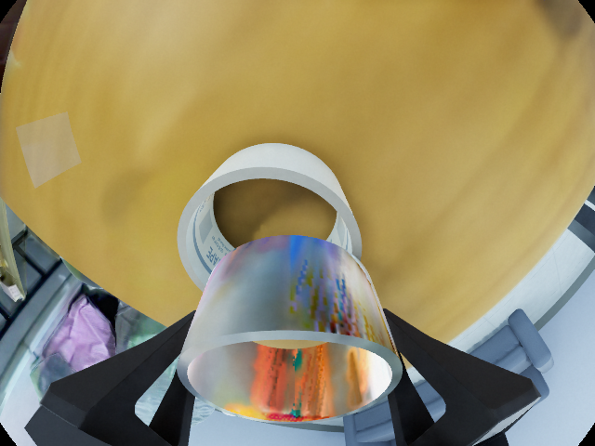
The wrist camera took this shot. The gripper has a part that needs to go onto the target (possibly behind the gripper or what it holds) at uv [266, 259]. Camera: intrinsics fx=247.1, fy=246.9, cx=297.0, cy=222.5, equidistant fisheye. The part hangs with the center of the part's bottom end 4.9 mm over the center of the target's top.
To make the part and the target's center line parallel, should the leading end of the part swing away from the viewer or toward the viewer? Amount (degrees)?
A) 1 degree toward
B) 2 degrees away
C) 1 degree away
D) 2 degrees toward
D
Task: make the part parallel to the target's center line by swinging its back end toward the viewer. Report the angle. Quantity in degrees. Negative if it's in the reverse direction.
-2
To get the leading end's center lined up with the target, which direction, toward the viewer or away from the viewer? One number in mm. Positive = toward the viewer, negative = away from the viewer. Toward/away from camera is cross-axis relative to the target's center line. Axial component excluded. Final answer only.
25.6
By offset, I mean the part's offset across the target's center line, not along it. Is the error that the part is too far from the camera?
Yes
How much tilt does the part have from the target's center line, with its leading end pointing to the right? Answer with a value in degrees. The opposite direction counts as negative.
0
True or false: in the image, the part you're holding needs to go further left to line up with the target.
True
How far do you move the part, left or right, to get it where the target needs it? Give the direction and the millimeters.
12.5 mm left
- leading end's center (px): (290, 307)
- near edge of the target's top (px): (271, 166)
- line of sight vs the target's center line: 39 degrees
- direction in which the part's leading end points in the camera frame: [-0.02, -0.46, 0.89]
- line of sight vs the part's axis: 47 degrees
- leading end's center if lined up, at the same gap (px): (265, 266)
